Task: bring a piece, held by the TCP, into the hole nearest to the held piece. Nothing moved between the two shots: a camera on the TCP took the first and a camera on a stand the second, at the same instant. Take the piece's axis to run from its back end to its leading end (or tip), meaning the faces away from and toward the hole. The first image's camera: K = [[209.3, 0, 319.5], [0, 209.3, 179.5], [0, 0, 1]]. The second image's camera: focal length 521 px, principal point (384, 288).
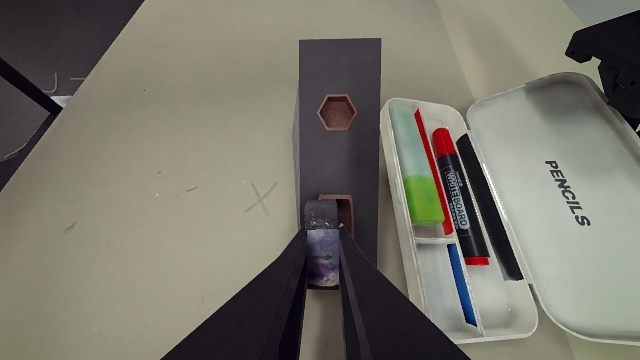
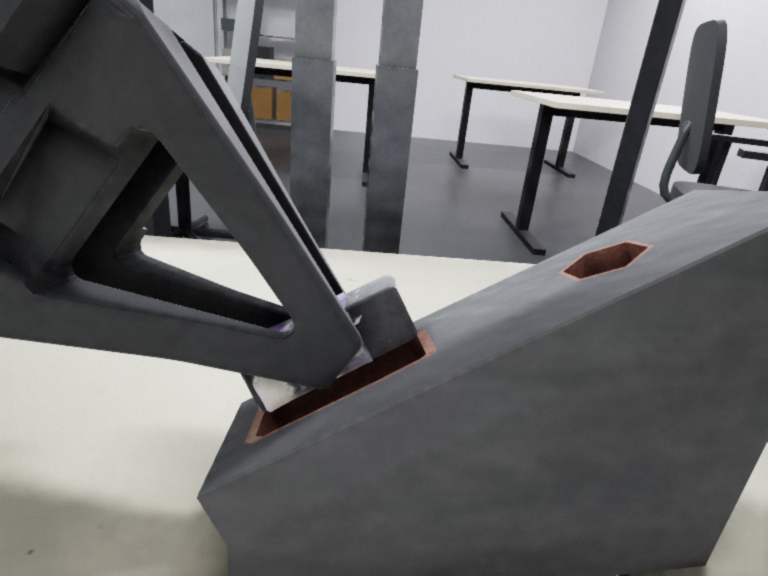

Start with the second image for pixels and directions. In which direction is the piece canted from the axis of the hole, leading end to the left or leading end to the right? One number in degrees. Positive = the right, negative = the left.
0
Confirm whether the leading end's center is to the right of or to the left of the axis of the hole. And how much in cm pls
right, 0.19 cm
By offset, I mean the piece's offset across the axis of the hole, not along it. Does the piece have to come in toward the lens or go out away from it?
in
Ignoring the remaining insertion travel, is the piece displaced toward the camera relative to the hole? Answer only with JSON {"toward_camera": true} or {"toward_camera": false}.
{"toward_camera": false}
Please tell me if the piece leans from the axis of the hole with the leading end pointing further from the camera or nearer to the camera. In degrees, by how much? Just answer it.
0 deg
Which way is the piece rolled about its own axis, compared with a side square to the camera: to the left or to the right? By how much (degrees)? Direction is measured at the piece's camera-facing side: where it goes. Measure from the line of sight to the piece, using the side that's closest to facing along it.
left, 8 deg
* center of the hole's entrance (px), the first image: (336, 236)
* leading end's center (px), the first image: (323, 236)
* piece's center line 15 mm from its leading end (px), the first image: (323, 247)
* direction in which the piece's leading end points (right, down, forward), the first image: [0.04, -0.07, 1.00]
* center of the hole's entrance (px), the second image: (341, 383)
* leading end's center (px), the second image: (341, 365)
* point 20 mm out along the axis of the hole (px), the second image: (302, 307)
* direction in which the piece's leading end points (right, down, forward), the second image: [0.42, 0.88, 0.21]
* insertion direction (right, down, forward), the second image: [0.42, 0.88, 0.21]
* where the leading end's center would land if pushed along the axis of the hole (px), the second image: (344, 371)
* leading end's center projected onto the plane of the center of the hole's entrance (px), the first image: (323, 235)
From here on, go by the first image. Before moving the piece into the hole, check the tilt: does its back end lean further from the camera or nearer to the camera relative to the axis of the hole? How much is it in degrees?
0 deg
